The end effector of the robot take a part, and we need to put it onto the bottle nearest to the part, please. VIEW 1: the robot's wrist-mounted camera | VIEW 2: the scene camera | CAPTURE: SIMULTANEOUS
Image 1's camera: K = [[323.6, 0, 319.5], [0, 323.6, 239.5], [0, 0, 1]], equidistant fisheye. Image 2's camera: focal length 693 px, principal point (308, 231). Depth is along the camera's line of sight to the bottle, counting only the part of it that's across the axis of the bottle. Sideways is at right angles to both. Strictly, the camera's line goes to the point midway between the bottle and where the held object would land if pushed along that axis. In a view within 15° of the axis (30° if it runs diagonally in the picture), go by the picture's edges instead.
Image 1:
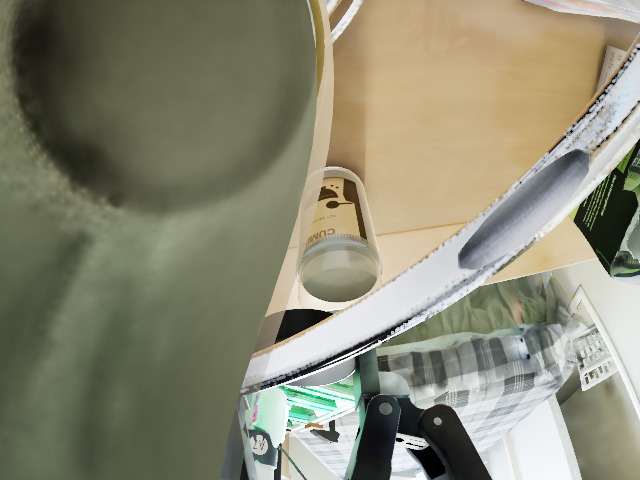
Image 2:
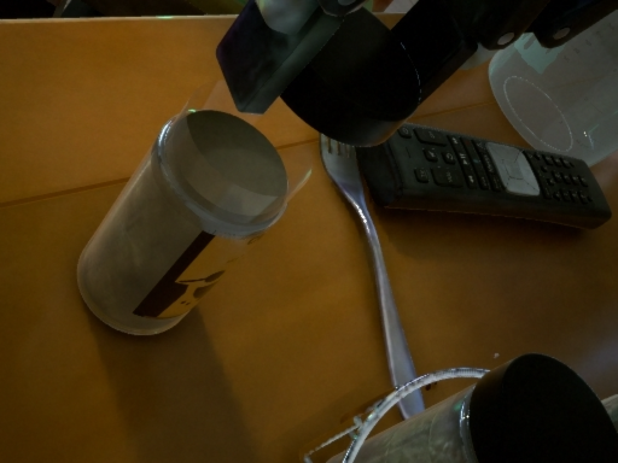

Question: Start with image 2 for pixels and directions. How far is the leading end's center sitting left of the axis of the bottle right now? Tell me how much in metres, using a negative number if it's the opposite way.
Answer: -0.0066
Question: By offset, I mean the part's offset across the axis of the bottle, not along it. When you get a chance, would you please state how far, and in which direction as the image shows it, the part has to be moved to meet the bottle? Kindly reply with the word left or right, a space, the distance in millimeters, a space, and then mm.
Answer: left 6.6 mm
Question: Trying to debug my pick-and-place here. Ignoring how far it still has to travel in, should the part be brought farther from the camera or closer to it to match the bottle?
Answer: Closer
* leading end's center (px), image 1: (304, 340)
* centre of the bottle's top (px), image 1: (339, 278)
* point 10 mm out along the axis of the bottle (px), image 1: (341, 294)
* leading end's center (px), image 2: (330, 80)
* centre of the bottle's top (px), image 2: (232, 161)
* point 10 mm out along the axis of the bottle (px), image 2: (249, 140)
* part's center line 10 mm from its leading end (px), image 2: (351, 56)
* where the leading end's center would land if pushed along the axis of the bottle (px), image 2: (271, 148)
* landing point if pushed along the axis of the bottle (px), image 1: (305, 285)
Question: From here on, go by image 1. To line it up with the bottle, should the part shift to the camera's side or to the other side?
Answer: the camera's side
